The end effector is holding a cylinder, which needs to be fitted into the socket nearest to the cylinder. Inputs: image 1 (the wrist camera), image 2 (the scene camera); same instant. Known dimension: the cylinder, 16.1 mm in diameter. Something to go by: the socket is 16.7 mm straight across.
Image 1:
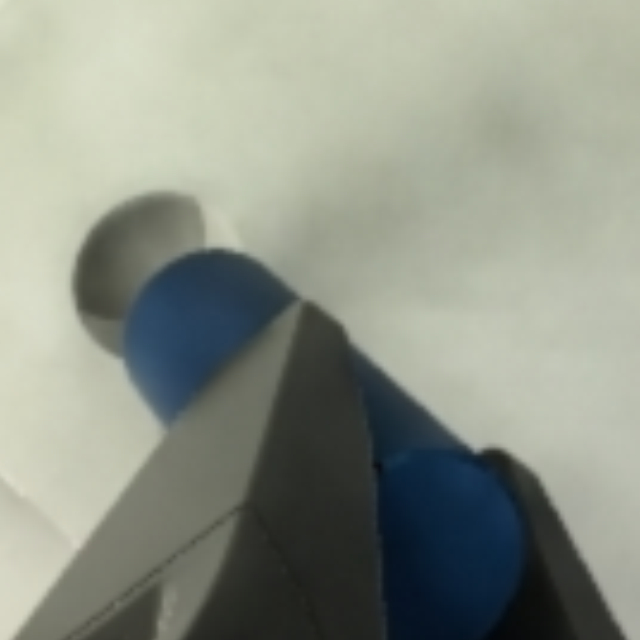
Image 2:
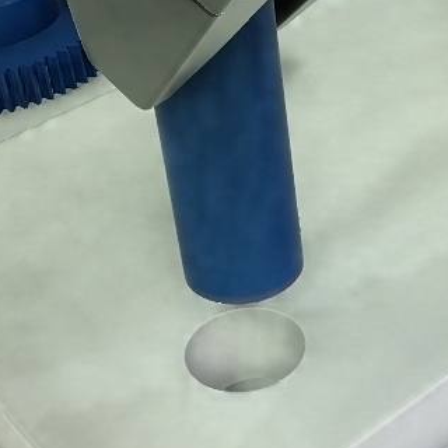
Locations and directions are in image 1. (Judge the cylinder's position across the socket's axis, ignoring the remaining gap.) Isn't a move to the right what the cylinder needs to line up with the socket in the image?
No
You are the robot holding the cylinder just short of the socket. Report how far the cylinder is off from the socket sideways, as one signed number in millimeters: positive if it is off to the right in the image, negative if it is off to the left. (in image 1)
+1 mm
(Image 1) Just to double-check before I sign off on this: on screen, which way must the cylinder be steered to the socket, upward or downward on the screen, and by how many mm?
Upward, 2 mm
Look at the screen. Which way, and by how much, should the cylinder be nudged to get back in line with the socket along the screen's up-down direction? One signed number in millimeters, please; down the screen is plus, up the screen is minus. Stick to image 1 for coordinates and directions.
-2 mm
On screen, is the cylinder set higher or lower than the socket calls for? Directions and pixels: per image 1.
lower
